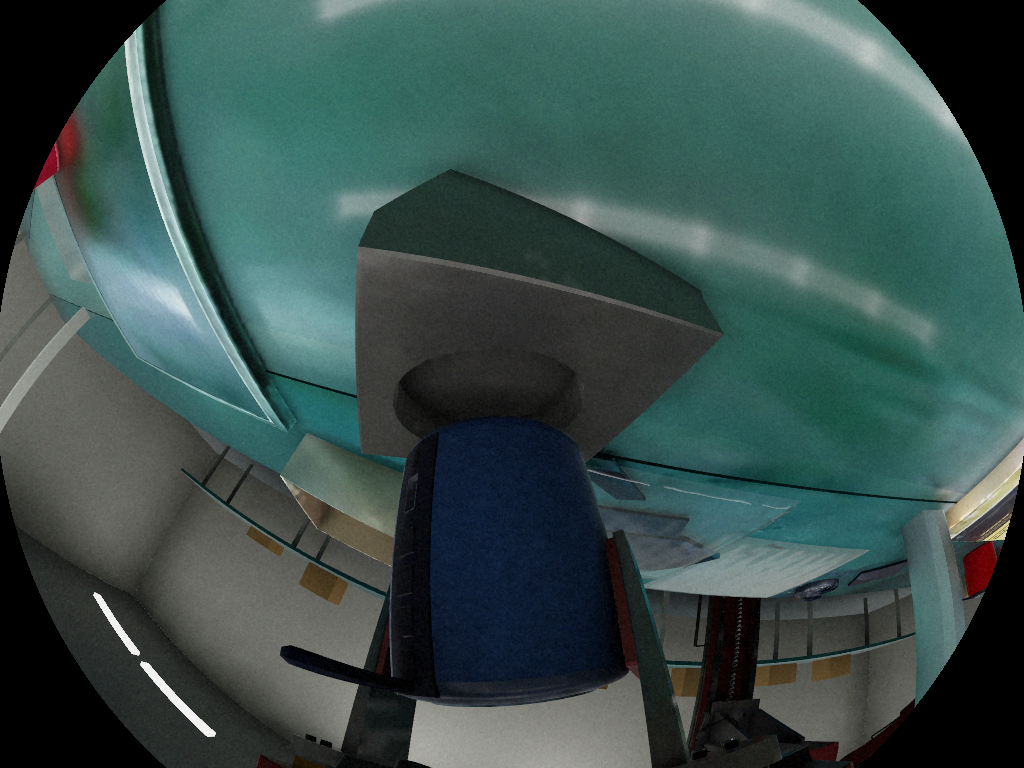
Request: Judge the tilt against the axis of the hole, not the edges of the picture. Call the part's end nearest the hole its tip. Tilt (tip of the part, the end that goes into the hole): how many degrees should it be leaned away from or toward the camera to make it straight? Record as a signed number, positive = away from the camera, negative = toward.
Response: -12°
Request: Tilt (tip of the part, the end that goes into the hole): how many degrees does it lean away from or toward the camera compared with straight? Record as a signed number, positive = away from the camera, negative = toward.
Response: 12°
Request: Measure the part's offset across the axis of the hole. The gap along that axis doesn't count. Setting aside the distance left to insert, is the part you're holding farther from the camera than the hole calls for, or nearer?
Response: Farther
